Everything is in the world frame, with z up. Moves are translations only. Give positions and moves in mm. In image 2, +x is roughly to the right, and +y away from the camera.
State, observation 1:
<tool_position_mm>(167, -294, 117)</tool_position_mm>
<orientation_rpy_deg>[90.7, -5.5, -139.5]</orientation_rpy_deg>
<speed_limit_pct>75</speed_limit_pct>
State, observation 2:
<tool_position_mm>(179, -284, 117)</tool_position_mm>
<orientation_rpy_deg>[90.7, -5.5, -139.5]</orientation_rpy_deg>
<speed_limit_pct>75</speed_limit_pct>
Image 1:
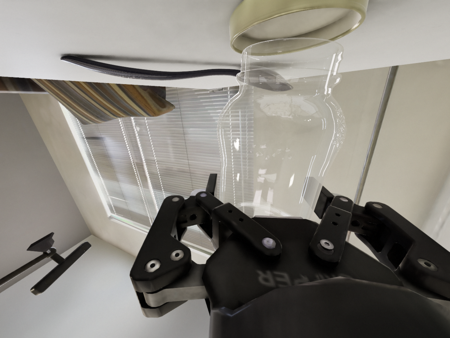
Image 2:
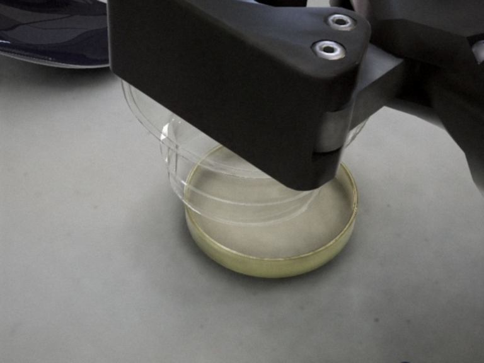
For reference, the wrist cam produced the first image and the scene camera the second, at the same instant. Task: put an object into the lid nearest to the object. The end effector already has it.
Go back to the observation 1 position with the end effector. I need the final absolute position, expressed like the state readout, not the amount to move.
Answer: (167, -294, 117)
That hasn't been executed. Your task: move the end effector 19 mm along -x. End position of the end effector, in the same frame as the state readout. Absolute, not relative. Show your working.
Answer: Now at (179, -284, 117)
Move by (-19, 0, 0)
x: 179 - 19 = 160
y: -284 + 0 = -284
z: 117 + 0 = 117
Answer: (160, -284, 117)
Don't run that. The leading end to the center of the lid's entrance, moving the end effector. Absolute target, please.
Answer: (189, -289, 113)
